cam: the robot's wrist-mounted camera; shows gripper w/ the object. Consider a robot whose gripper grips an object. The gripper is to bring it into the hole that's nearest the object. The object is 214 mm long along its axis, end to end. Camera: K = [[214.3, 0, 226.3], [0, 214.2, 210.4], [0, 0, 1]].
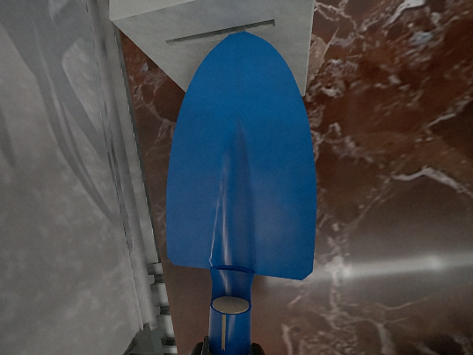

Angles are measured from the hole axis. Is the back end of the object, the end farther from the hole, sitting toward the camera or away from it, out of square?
Toward the camera
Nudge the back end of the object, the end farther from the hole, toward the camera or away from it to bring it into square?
Away from it
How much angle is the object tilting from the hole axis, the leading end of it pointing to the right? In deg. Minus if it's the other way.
-1
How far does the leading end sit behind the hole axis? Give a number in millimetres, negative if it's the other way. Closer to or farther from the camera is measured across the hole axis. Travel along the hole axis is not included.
-3.9
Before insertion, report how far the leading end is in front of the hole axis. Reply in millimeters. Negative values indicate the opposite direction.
3.9
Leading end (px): (237, 33)
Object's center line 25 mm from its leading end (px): (236, 99)
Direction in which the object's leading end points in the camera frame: [0.02, -1.00, -0.05]
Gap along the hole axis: 1.6 mm
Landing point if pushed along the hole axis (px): (237, 29)
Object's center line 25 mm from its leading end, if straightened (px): (234, 100)
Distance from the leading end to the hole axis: 8.7 mm
